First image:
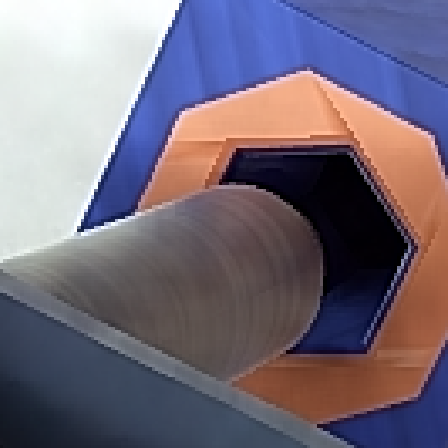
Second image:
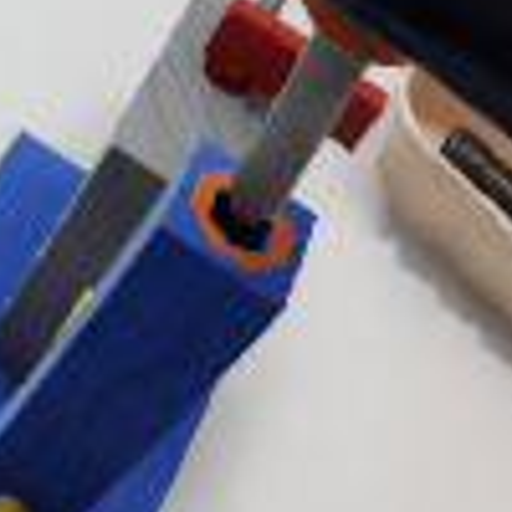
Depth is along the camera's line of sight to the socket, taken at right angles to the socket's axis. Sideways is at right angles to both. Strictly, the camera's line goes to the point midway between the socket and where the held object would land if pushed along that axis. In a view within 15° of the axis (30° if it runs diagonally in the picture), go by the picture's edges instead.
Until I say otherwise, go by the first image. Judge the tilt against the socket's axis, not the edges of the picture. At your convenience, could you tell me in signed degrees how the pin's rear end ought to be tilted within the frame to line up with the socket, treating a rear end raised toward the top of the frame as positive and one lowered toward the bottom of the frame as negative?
-3°
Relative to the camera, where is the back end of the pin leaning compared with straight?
Away from the camera
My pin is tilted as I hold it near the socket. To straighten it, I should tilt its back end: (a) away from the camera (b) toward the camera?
b
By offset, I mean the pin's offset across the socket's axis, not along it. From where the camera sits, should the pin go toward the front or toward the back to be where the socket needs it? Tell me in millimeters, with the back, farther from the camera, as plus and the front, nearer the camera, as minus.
-0.7 mm
